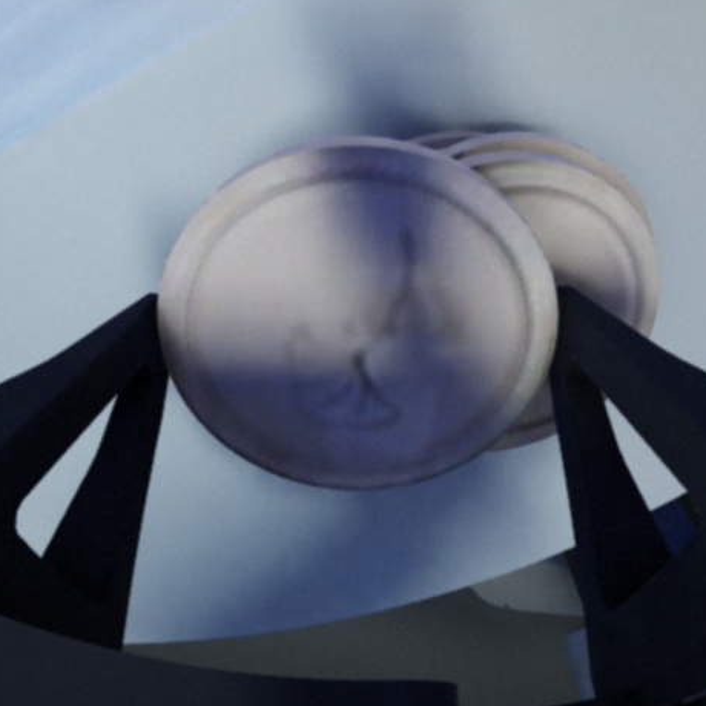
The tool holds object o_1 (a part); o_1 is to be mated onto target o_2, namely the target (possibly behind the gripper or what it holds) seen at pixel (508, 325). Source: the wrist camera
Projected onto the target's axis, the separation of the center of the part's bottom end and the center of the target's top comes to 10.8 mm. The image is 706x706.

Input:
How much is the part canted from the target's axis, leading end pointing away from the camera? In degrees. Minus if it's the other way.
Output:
0

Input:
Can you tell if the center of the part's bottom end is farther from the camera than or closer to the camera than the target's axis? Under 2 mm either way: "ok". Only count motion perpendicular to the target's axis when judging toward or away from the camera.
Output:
closer
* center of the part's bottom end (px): (357, 326)
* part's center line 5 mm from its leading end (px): (356, 338)
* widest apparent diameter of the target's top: 336 px
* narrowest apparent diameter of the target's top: 281 px
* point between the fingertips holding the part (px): (357, 318)
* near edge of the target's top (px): (474, 164)
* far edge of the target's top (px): (530, 446)
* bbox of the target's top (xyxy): [335, 157, 660, 453]
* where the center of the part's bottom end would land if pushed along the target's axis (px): (357, 302)
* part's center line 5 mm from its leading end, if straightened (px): (357, 338)
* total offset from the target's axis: 35.3 mm
